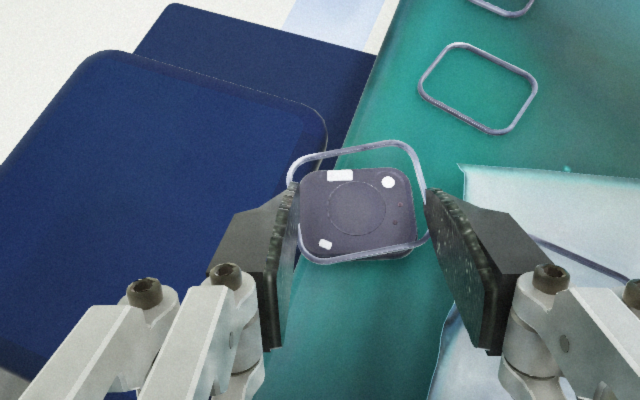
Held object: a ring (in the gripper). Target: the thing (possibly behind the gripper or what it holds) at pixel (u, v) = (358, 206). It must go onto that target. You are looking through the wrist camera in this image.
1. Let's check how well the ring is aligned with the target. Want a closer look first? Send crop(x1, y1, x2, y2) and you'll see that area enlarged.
crop(270, 100, 490, 320)
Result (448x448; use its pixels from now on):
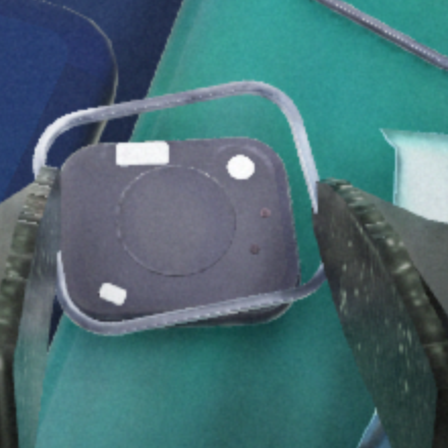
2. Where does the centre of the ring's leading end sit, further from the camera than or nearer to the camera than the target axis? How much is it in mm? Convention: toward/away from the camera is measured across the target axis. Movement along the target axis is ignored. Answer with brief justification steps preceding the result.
Bottom at (181, 205), target at (179, 217)
Gap along the axis ≈ 12.1 mm
Pushed straight on, it lands at (177, 233)
Its miss has a component of 16.5 px nearer to the camera
Scale that way ≈ 5.4 px/mm
Offset = 16.5 / 5.4 = 3.1 mm
Answer: 3.1 mm nearer
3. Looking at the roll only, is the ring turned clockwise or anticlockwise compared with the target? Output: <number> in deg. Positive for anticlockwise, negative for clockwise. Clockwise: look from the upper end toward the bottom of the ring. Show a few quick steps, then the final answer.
Across its bottom, its midline runs from (44, 231) to (316, 179)
Matched to the target, that would run from (43, 206) to (320, 203)
So it's rolled about 11° anticlockwise
Answer: 11
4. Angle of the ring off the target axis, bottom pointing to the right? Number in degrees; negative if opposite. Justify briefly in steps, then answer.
Bottom at (181, 205)
10 mm back along its center line: (185, 184)
If it were straight, that would be at (184, 177)
The difference has a component of 1.5 px to the right
At about 6.89 px/mm, that's 1.5 / 6.89 = 0.2 mm
Its upper end leans asin(0.2 / 10) = 1° that way, so its bottom points to the left
Answer: -1
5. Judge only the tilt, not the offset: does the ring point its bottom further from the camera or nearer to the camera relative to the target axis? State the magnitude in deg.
6° further
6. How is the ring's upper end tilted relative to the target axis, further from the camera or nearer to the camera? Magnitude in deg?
6° nearer
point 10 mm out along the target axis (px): (182, 193)
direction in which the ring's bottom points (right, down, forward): [0.03, 0.30, 0.95]
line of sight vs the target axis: 23°
